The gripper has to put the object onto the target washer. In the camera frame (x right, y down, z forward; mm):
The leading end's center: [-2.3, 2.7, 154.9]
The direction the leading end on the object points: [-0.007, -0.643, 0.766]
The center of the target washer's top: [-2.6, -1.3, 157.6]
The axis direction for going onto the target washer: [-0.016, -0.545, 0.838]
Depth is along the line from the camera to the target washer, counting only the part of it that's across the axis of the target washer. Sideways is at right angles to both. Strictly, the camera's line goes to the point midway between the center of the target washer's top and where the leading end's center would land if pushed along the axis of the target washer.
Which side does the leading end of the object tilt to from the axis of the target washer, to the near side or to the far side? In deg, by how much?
7° to the near side

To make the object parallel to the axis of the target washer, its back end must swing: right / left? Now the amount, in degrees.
0°

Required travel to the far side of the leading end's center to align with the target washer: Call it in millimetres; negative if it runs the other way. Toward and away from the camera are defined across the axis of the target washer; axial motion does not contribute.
-1.9
